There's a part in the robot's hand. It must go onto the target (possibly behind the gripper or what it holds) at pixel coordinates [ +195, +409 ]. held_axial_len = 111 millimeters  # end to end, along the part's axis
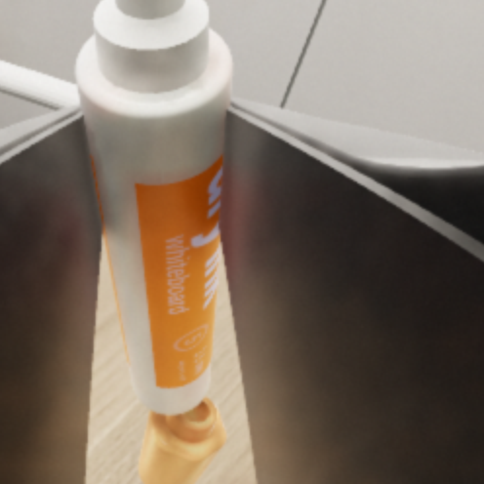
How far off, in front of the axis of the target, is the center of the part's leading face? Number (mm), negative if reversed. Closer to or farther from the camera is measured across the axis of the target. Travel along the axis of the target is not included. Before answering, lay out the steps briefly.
Bottom at [170, 378], target at [195, 409]
Gap along the axis ≈ 6.4 mm
Pushed straight on, it lands at [164, 395]
Its miss has a component of 1.0 px away from the viewer
Scale that way ≈ 3.39 px/mm
Offset = 1.0 / 3.39 = 0.3 mm
So: -0.3
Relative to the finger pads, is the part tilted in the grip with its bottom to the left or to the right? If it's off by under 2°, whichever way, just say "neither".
neither
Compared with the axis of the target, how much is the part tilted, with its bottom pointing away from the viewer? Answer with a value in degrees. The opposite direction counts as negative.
20
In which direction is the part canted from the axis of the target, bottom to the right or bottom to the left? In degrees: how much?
Right, 8°
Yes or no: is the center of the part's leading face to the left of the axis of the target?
Yes
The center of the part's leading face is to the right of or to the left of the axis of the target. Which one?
Left
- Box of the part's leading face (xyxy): [131, 343, 209, 415]
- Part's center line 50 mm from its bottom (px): [164, 258]
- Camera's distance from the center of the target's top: 16.0 cm
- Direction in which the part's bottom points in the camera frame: [0.01, 0.38, 0.92]
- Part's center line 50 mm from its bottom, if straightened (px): [238, 205]
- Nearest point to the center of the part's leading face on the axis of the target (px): [203, 393]
